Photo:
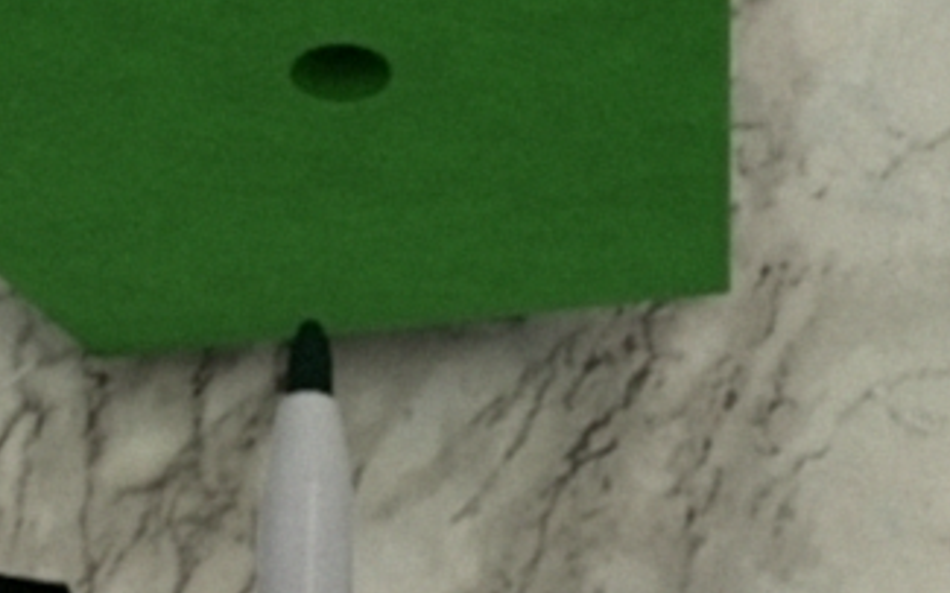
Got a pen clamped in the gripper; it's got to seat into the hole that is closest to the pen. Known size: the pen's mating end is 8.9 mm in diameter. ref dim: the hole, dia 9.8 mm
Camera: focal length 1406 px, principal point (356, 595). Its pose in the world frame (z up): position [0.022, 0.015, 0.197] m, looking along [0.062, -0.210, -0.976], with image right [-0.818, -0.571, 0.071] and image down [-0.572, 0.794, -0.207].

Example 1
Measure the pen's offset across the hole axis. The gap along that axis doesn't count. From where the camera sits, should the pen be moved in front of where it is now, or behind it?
in front

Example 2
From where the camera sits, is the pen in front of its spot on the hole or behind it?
behind

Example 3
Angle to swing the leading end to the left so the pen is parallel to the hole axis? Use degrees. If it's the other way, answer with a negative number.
0.8

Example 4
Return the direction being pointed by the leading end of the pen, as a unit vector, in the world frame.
[0.56, -0.83, -0.06]

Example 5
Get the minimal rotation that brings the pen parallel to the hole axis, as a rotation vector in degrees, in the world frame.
[-3, -2, 1]

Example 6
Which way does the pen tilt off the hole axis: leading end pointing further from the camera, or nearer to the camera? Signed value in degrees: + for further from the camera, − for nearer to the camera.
3.7

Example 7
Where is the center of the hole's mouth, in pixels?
(340, 73)

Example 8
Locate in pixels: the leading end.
(311, 318)

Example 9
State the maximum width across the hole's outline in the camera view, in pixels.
102

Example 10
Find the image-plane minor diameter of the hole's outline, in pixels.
58

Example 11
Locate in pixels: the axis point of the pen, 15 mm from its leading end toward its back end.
(307, 466)

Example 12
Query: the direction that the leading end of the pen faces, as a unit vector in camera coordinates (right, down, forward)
[0.01, -0.96, 0.27]

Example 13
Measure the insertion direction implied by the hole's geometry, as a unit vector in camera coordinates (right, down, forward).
[0.00, -0.98, 0.21]

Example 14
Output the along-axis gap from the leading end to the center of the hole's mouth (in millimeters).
23

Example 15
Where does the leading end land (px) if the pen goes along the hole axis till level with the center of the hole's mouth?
(312, 97)

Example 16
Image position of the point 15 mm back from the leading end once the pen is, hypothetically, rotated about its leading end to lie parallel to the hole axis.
(310, 470)

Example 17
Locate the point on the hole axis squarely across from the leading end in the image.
(340, 300)
